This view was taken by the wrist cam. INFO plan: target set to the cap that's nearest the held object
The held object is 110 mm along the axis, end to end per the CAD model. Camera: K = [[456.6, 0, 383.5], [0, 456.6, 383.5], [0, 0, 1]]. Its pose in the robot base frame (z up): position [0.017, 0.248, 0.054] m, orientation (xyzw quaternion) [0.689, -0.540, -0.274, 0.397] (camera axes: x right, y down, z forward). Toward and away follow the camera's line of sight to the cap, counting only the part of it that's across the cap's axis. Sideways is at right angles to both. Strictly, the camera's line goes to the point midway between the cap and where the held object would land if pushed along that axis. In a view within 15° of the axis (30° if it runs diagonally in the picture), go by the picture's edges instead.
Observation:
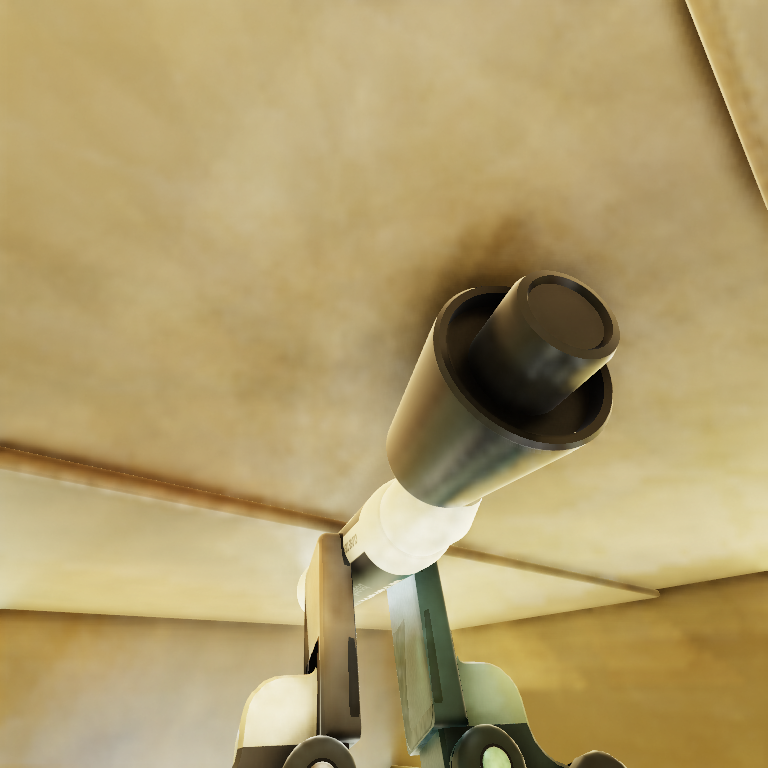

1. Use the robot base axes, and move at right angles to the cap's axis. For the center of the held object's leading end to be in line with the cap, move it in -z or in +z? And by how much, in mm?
-z, 1 mm
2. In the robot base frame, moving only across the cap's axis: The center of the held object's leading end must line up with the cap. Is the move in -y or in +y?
+y
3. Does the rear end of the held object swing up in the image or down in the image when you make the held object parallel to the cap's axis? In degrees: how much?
Down, 1°
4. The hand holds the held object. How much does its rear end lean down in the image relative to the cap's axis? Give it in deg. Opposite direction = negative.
-1
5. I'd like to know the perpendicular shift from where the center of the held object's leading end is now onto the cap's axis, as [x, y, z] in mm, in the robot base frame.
[0.0, 5.8, -1.3]
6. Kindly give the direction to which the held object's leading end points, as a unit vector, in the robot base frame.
[1.00, -0.03, 0.01]
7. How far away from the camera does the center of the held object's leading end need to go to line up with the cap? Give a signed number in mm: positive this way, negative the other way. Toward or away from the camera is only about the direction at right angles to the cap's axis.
-3
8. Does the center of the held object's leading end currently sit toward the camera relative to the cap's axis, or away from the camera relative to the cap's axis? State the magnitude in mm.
Away, 3 mm
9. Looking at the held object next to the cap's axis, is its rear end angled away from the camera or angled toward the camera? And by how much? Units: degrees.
Toward, 1°
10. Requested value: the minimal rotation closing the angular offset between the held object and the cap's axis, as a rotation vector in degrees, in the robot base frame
[0, 0, 2]
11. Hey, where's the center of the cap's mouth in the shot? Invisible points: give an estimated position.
(438, 453)
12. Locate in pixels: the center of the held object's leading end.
(460, 480)
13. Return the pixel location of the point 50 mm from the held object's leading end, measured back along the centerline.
(370, 552)
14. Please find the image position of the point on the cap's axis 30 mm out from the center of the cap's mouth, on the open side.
(381, 515)
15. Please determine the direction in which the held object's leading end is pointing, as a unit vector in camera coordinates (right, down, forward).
[0.29, -0.52, -0.80]
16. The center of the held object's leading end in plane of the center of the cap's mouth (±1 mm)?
No
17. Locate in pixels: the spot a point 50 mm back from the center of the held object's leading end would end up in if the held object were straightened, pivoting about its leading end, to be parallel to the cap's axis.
(376, 553)
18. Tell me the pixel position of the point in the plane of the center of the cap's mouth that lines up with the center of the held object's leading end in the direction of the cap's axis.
(478, 464)
